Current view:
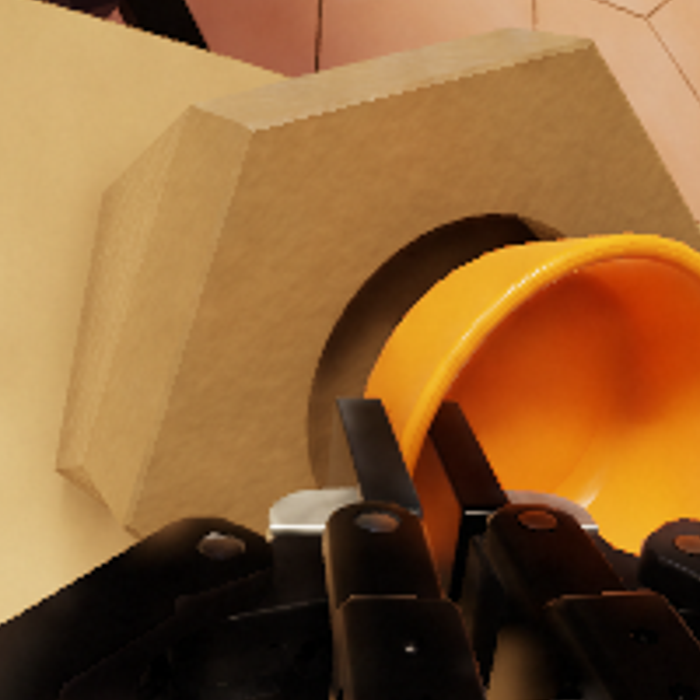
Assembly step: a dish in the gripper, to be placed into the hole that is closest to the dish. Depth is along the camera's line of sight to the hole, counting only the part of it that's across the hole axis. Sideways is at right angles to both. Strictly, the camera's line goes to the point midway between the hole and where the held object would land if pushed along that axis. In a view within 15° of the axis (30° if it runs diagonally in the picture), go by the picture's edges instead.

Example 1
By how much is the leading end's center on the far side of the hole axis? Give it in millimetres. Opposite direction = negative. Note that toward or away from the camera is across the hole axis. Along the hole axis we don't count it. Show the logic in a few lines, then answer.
Leading end at (499,404), hole at (472,394)
Gap along the axis ≈ 18.1 mm
Pushed straight in, it lands at (445,370)
Its miss has a component of 35.4 px towards the camera
Scale that way ≈ 3.88 px/mm
Offset = 35.4 / 3.88 = 9.1 mm
=> -9.1
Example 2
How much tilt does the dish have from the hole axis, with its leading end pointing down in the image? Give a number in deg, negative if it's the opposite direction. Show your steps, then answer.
Leading end at (499,404)
20 mm back along its center line: (566,449)
If it were straight, that would be at (566,447)
The difference has a component of 1.7 px down in the image
At about 6.01 px/mm, that's 1.7 / 6.01 = 0.3 mm
Its rear end leans asin(0.3 / 20) = 1° that way, so its leading end points up in the image
=> -1
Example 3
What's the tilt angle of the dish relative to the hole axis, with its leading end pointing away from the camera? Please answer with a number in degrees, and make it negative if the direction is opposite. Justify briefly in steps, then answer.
If it were straight, the dish would be seen about 43° from end-on
It's seen about 43° from end-on
Its rear end leans 43 - 43 = 0°
=> 0
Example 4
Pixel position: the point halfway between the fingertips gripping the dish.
(392,450)
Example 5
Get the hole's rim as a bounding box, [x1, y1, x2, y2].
[306, 214, 613, 557]
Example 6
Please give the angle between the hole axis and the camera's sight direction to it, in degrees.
41°
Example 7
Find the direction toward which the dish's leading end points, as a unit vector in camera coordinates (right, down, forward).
[-0.40, -0.32, 0.86]
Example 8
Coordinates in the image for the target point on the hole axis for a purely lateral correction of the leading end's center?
(526,429)
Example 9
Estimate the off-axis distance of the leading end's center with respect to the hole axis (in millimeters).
9.2 mm
